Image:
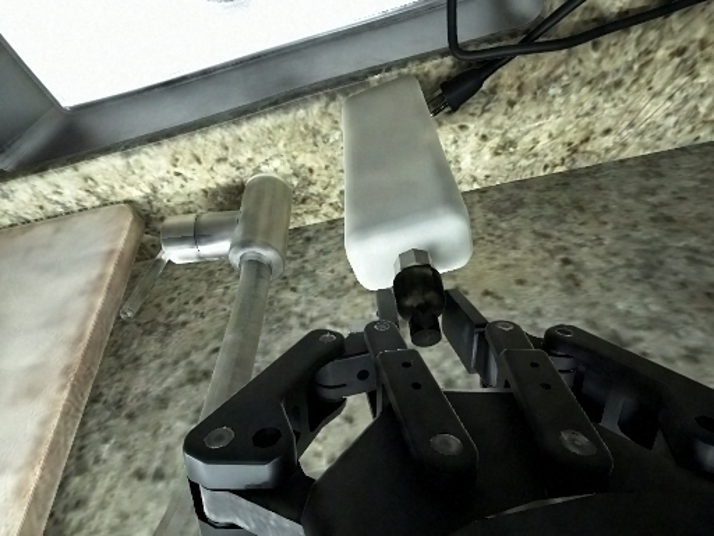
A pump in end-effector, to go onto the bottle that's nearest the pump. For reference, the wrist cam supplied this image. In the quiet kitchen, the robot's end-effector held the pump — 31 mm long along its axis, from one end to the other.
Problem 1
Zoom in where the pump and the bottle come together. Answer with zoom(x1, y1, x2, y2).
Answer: zoom(330, 210, 470, 350)
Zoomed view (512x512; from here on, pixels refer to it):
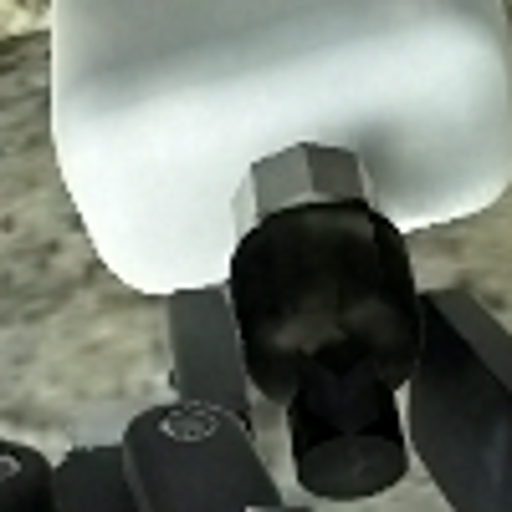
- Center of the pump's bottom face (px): (317, 265)
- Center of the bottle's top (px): (311, 239)
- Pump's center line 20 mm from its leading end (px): (339, 395)
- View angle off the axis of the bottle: 50°
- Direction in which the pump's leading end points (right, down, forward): [-0.02, -0.76, 0.65]

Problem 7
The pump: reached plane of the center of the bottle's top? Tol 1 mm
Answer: No
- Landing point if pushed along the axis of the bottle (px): (309, 225)

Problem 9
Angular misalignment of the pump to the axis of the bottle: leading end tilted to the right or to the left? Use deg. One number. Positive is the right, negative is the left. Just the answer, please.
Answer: 1

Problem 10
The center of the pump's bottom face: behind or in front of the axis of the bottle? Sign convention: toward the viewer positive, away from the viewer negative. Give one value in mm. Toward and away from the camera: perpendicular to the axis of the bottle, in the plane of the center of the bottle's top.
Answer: 3

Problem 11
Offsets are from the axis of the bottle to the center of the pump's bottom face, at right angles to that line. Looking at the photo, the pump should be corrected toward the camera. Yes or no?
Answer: No
